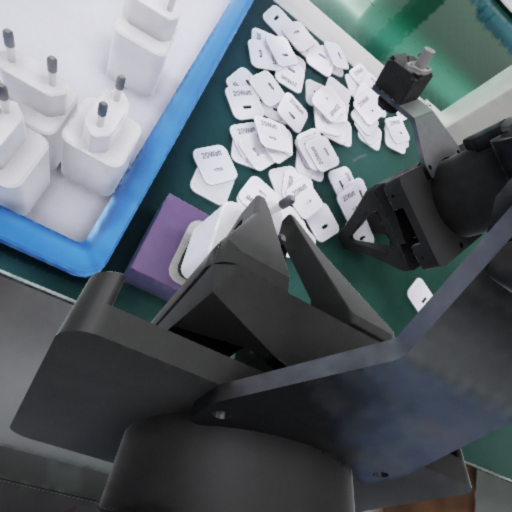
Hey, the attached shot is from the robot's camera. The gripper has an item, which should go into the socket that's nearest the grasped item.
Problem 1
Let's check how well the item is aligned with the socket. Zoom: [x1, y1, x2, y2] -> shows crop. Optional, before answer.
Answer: [150, 130, 350, 330]
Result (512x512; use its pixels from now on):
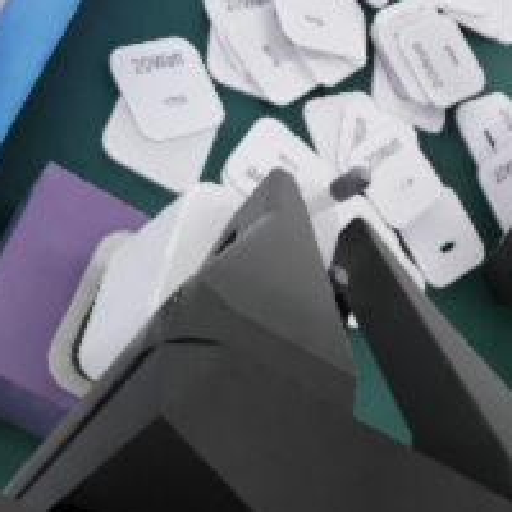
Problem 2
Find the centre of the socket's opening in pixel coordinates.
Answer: (154, 336)
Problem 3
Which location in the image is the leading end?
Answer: (161, 331)
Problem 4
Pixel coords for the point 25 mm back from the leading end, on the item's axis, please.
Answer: (206, 306)
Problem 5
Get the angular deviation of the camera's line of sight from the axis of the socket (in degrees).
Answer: 25.1
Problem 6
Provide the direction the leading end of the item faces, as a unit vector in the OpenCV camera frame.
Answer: [-0.47, 0.21, 0.86]
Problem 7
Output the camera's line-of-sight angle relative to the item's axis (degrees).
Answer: 24.7
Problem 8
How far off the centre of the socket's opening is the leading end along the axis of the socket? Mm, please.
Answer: 17 mm
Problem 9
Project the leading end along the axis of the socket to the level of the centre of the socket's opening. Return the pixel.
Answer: (135, 347)
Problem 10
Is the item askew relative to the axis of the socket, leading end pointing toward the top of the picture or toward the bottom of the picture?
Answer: up
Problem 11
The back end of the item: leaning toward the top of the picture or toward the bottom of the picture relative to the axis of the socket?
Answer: down
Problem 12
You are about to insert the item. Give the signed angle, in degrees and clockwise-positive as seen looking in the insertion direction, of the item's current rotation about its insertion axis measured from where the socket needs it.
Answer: -5.8°
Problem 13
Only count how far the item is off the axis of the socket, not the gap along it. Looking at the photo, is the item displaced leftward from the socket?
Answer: Yes
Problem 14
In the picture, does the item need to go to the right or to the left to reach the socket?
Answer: It needs to go to the right.
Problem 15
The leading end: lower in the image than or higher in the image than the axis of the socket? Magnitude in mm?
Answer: 3 mm lower
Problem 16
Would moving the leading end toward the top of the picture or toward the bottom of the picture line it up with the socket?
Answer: up
